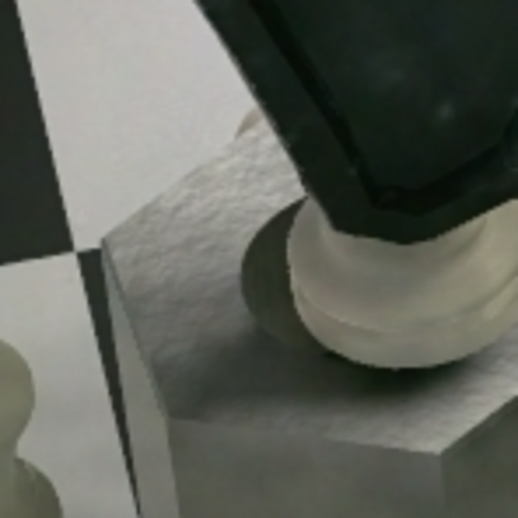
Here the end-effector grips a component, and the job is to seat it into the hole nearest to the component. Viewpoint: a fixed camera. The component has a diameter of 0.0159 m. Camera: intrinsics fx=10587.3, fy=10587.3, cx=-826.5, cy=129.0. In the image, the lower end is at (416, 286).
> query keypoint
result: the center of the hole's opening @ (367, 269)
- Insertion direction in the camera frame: [0.17, 0.72, 0.67]
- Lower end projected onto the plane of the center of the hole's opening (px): (419, 315)
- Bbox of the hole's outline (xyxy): [240, 180, 495, 359]
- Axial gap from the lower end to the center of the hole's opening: 2.7 mm
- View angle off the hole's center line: 46°
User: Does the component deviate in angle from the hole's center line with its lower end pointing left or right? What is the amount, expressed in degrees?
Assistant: Right, 1°
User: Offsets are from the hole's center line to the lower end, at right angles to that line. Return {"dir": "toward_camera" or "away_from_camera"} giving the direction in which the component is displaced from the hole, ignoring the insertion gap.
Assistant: {"dir": "toward_camera"}
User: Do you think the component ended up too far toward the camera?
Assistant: Yes
